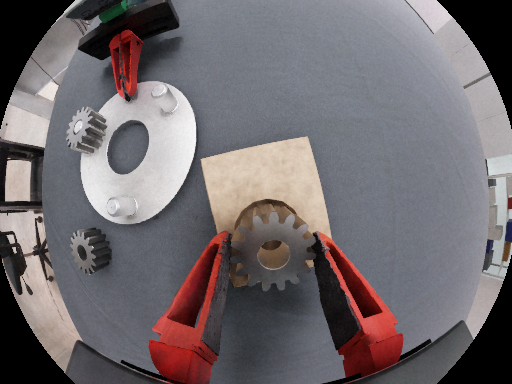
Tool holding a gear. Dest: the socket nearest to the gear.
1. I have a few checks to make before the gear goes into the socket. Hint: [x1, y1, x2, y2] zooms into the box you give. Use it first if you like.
[210, 160, 360, 310]
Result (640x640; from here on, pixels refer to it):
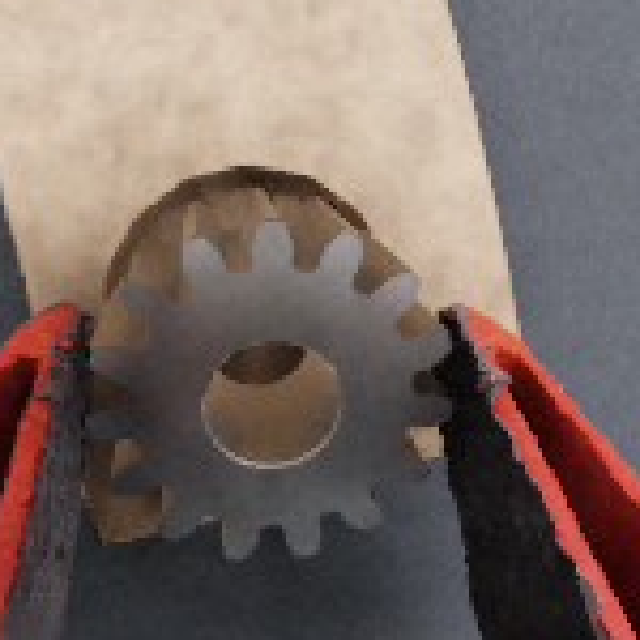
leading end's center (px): (257, 335)
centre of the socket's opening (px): (250, 315)
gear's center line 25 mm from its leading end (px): (272, 405)
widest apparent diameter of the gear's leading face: 296 px
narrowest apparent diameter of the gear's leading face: 278 px
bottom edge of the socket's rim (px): (249, 455)
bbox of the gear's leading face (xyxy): [108, 187, 403, 467]
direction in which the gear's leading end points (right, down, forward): [0.01, -0.06, 1.00]
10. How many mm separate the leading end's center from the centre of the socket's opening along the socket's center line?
Hard to tell when looking along the axis: probably 0 to 11 mm. A look from the side would settle it.
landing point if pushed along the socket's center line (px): (253, 330)
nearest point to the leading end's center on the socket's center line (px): (254, 320)
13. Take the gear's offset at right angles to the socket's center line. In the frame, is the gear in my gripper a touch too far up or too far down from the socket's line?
down
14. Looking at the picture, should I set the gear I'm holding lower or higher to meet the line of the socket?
higher
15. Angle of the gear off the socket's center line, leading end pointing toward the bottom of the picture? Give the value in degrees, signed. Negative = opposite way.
-6
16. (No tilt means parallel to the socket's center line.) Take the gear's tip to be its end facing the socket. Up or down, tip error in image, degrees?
Up 6°
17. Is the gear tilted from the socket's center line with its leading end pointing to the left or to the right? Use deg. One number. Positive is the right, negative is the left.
4
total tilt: 7 degrees
